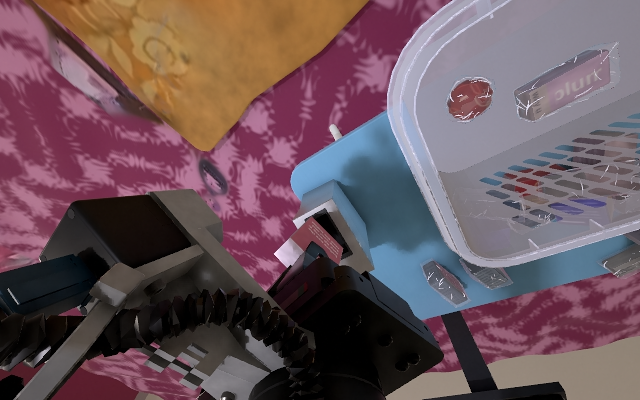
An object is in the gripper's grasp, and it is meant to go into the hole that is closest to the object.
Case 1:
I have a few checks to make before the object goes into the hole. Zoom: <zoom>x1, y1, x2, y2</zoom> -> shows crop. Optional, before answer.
<zoom>260, 180, 360, 280</zoom>
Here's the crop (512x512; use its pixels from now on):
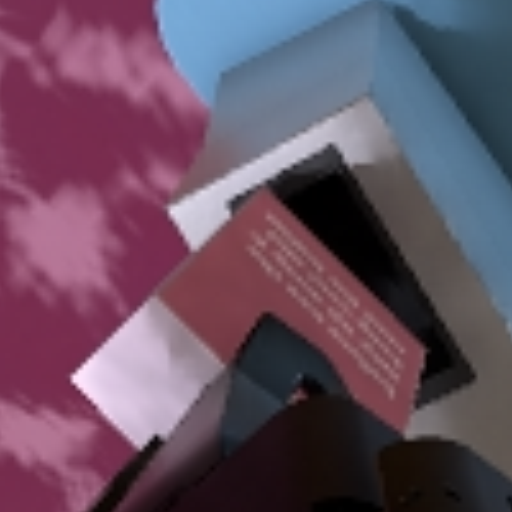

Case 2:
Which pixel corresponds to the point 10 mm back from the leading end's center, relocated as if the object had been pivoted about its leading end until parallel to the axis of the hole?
(308, 317)

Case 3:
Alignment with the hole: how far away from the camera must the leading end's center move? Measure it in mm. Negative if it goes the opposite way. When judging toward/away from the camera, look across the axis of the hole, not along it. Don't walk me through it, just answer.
+1.2

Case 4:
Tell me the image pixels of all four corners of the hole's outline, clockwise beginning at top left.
(247, 218), (337, 169), (456, 364), (367, 408)

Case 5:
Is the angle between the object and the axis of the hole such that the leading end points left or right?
Right

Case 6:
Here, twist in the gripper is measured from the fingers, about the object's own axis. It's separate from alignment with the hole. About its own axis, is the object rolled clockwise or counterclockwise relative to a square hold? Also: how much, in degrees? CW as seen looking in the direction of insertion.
0.3° counterclockwise

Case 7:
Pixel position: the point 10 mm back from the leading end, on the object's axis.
(303, 313)

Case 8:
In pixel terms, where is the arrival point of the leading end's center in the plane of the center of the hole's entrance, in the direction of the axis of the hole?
(316, 280)

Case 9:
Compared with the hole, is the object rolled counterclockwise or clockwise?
Counterclockwise

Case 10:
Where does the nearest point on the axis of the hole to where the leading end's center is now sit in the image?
(350, 309)

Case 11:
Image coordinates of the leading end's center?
(312, 297)

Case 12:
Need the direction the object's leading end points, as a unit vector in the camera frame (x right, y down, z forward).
[0.19, -0.16, 0.97]

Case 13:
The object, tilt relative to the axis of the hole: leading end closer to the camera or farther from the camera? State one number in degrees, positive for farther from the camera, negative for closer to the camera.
+3.7
